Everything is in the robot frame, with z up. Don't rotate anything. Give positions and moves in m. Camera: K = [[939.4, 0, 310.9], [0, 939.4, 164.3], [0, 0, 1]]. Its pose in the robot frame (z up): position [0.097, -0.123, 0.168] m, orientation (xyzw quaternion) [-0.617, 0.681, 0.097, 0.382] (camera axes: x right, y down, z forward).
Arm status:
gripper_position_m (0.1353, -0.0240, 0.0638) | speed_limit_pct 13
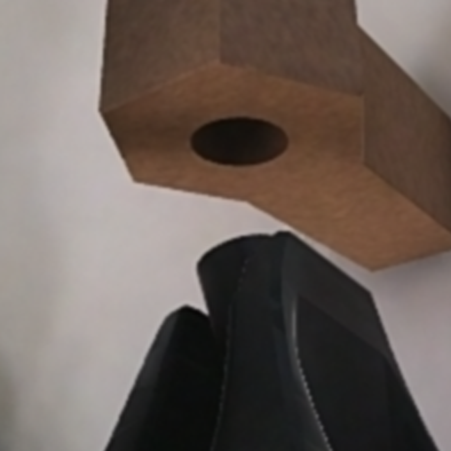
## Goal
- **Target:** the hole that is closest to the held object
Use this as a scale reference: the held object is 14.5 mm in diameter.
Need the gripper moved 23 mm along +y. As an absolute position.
(0.1353, -0.0010, 0.0638)
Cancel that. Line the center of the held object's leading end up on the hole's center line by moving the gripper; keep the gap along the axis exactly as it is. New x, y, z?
(0.1353, -0.0240, 0.0637)
